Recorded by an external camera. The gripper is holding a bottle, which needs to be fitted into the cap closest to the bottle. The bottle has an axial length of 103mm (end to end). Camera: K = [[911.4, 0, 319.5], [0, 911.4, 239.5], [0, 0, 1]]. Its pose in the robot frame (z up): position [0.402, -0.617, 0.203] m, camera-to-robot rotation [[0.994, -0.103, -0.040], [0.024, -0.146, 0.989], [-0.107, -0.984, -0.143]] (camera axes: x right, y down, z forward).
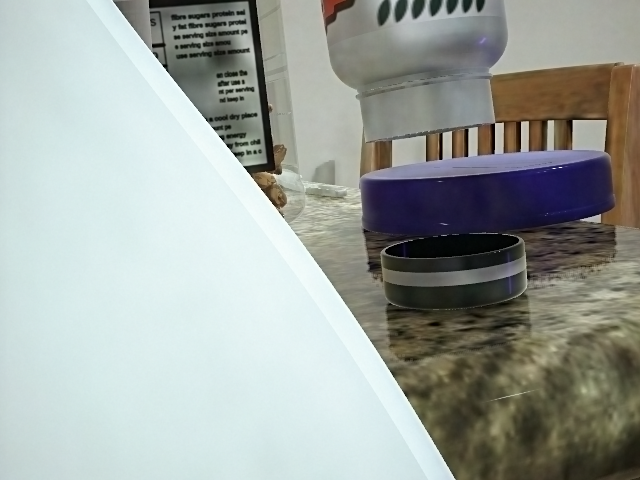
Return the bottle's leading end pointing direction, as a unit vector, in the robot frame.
[0.04, -0.07, -1.00]
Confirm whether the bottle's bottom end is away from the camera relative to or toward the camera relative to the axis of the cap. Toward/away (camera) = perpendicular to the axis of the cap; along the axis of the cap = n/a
Away
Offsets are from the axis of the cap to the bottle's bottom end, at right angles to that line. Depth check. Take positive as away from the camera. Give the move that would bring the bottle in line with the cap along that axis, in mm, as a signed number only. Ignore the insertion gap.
-7.8
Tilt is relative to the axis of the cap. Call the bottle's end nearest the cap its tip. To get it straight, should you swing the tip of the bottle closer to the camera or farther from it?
farther
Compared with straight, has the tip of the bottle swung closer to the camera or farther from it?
closer
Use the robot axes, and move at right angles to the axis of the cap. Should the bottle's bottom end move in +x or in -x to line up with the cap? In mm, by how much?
2.4 mm +x
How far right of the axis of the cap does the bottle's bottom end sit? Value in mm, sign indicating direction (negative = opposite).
-3.2
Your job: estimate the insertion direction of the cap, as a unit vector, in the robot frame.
[0.00, 0.00, -1.00]
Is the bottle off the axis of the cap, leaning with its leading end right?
Yes
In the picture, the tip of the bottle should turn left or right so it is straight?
left
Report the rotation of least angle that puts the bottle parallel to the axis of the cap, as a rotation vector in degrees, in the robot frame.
[4, 2, 0]
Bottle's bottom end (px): (429, 133)
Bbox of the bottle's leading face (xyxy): [365, 122, 495, 142]
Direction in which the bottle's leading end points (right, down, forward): [0.15, 0.99, 0.07]
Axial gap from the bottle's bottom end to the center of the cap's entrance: 31.3 mm
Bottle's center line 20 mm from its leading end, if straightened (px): (423, 61)
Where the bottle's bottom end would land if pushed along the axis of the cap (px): (439, 241)
